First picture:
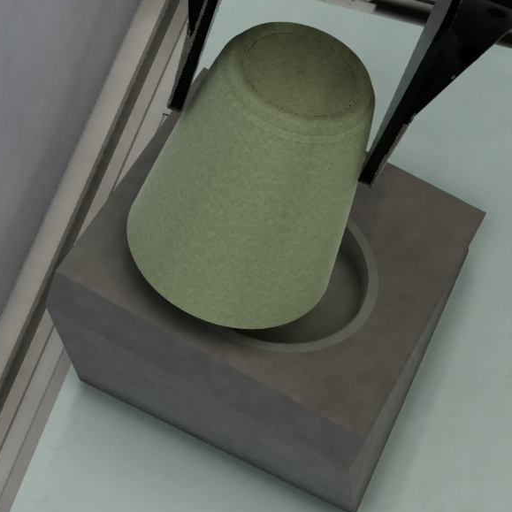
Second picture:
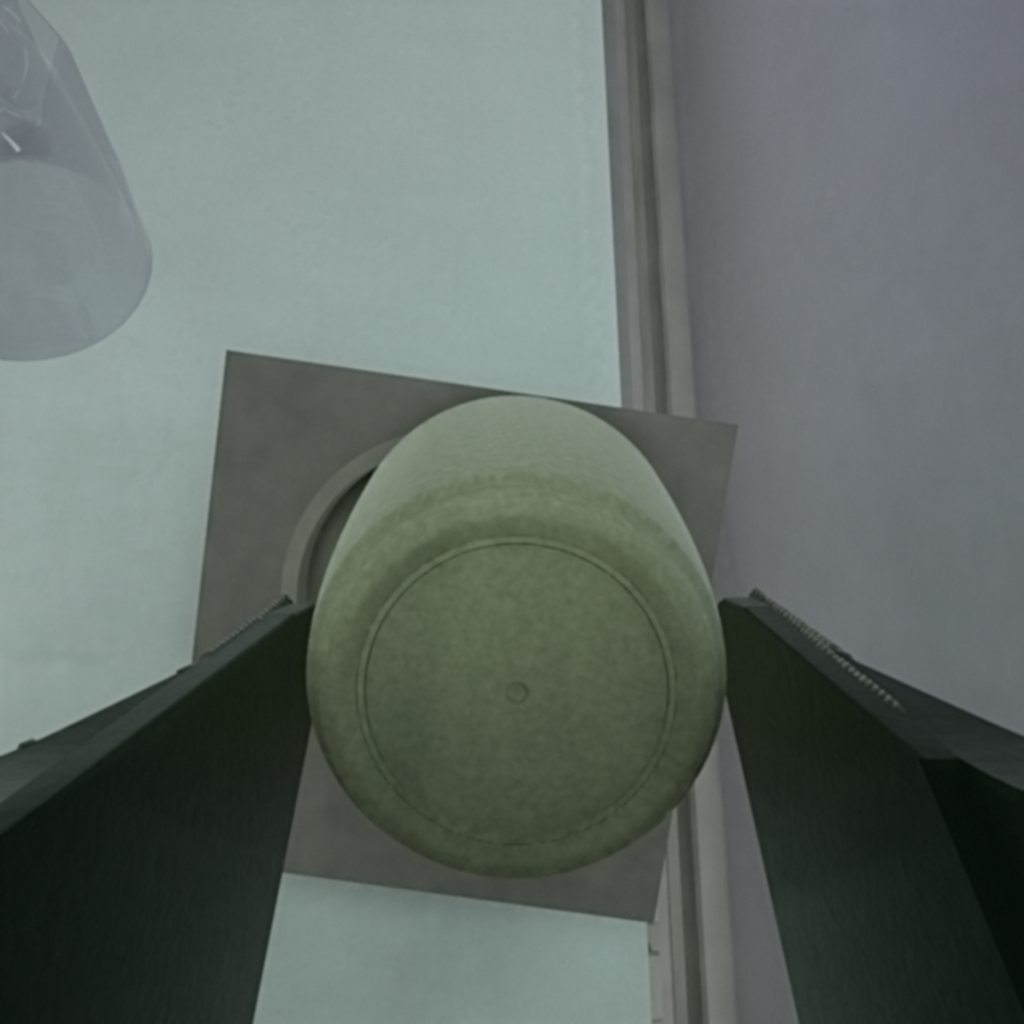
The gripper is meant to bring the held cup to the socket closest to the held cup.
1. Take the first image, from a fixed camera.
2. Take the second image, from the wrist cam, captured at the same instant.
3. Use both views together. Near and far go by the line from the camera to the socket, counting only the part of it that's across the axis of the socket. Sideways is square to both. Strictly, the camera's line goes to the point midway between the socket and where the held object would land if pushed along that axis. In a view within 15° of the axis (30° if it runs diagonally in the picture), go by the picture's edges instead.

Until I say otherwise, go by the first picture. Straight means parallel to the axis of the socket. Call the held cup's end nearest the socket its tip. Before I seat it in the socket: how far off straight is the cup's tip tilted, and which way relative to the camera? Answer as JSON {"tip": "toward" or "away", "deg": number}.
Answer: {"tip": "toward", "deg": 2}
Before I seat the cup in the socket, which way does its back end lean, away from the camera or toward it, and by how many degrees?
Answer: Away from the camera, by 2 degrees.
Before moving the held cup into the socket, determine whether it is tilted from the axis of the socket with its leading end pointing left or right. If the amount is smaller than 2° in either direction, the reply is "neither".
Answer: neither
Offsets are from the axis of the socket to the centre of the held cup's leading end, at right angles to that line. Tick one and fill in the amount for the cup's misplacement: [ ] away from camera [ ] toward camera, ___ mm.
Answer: Toward camera, 13 mm
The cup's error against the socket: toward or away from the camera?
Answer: Toward
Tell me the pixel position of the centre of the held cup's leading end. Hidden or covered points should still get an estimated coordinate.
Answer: x=228, y=246
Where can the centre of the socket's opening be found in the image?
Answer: x=268, y=259
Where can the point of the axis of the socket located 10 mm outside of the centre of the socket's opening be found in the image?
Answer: x=274, y=243
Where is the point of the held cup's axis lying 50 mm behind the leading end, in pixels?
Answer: x=264, y=160
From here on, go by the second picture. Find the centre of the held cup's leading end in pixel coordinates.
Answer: x=514, y=562
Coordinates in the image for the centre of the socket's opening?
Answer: x=453, y=601
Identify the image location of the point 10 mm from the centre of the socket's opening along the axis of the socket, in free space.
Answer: x=450, y=609
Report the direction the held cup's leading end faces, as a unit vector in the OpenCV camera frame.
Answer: [0.00, -0.12, 0.99]
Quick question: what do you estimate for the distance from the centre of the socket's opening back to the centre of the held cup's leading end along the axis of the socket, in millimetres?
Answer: 12 mm
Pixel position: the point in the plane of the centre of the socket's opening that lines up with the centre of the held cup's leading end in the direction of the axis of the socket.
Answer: x=514, y=555
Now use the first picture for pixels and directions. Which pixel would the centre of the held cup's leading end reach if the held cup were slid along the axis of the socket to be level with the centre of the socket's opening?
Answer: x=221, y=265
